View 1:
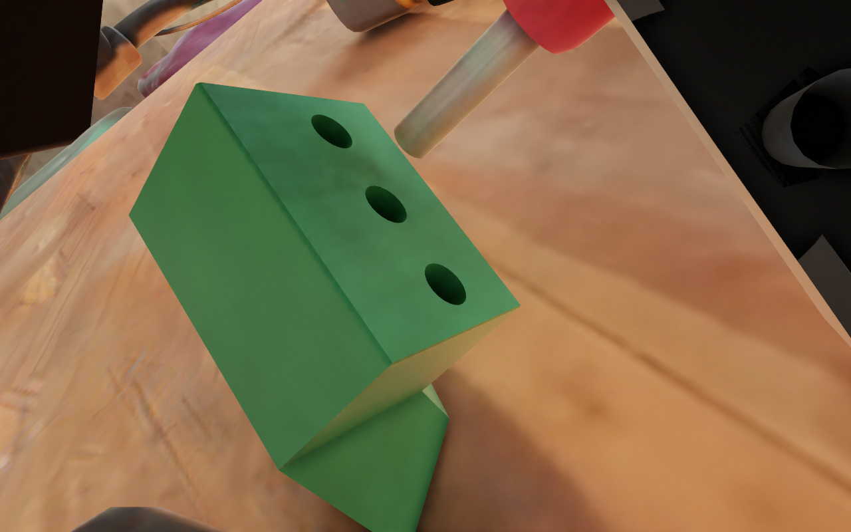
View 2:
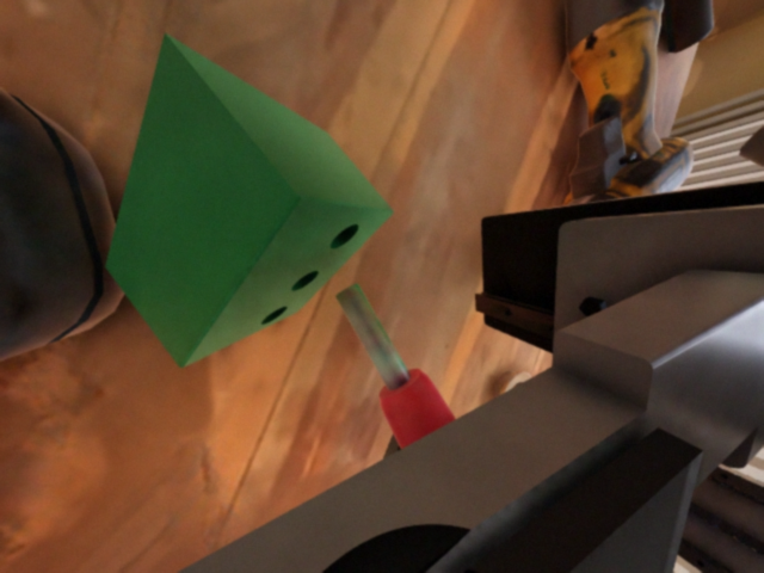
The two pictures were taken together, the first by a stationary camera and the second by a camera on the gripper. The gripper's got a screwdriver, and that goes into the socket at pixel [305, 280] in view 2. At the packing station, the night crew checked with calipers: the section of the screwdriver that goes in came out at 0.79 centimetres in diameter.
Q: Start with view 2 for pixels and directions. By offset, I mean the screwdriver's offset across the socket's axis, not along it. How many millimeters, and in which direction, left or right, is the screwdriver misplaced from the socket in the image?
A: 7.7 mm, right

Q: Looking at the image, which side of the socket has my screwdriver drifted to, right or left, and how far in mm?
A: Right, 7.7 mm

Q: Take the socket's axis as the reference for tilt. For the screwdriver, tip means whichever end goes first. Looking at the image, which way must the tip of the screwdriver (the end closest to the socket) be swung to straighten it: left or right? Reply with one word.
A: left

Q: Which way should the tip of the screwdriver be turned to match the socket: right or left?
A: Left

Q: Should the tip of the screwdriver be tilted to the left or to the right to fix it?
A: The tip should be tilted to the left.
